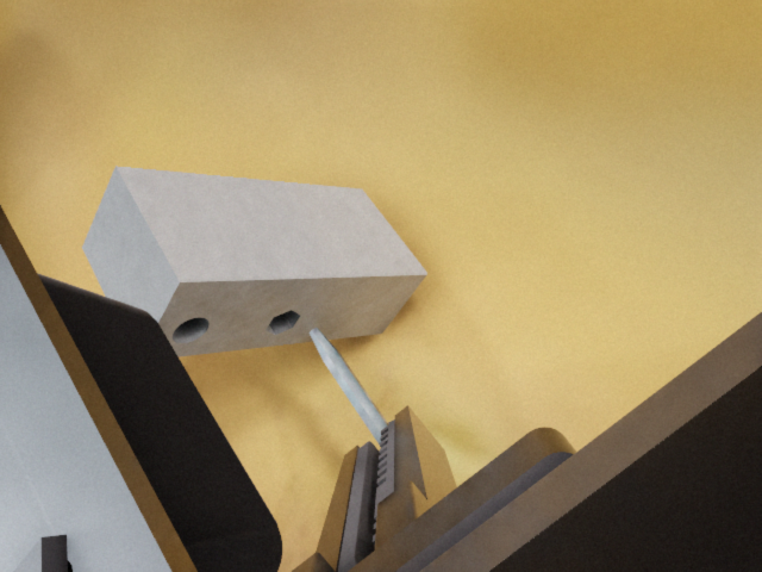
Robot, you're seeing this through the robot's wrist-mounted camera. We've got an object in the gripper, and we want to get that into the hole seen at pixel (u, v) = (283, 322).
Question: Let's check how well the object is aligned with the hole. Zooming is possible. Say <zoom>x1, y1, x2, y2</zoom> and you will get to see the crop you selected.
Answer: <zoom>250, 280, 390, 420</zoom>
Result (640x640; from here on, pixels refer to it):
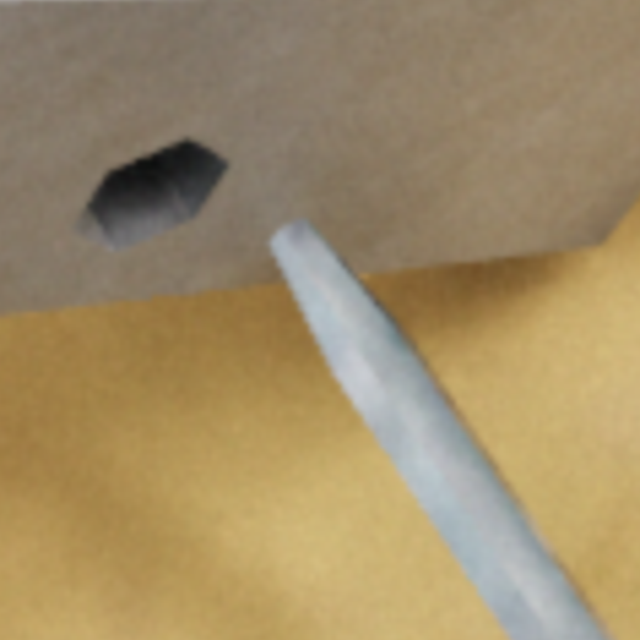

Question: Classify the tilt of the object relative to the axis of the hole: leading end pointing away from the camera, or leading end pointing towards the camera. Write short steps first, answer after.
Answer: If it were straight, the object would be seen about 62° from end-on
It's seen about 67° from end-on
Its tail end leans 67 - 62 = 5° away from the camera, so its leading end points towards the camera
Final answer: towards

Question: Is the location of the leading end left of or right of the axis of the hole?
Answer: right

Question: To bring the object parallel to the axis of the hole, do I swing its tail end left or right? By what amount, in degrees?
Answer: 1° left

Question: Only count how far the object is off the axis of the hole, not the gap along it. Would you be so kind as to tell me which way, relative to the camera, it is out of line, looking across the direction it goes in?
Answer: Away from the camera

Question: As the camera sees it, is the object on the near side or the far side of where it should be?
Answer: the far side
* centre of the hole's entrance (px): (151, 196)
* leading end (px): (290, 232)
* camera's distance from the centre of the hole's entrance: 16.4 cm
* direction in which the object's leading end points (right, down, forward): [-0.55, -0.74, 0.39]
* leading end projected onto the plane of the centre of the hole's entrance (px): (275, 209)
